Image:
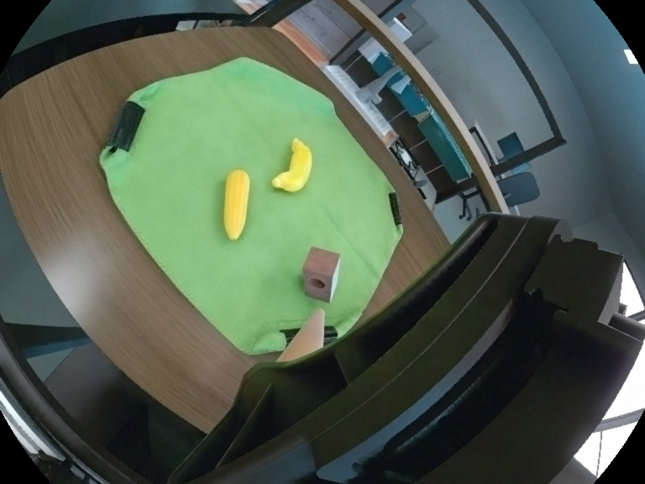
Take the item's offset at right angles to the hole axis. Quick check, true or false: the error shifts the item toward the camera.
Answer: True
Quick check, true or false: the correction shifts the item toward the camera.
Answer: False
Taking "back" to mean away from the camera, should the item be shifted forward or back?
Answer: back
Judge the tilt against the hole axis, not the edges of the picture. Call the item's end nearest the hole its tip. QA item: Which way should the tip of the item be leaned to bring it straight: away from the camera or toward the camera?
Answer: The tip should be leaned 16.7° toward the camera.
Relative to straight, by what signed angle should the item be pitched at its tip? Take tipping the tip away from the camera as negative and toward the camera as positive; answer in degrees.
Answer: +16.7°
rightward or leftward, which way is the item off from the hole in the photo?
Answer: rightward
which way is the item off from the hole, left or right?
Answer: right
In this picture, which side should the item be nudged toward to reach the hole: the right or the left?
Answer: It should be nudged toward the left.
